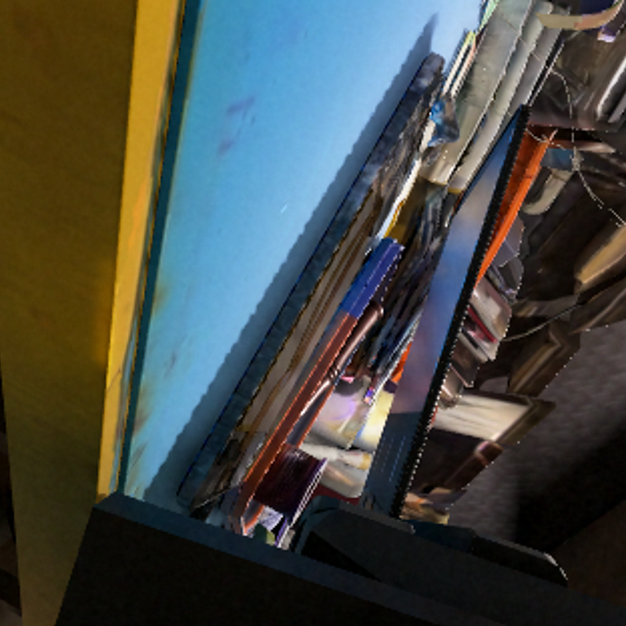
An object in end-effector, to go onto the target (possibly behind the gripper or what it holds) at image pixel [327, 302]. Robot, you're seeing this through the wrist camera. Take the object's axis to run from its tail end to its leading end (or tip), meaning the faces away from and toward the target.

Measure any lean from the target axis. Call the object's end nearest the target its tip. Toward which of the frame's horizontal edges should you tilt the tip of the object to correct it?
Toward the top edge
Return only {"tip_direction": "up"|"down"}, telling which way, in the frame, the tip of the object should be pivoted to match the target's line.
{"tip_direction": "up"}
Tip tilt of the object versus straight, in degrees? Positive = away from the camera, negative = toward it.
-4.1°
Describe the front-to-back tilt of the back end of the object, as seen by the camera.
Leaning away from the camera
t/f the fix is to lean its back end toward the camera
true
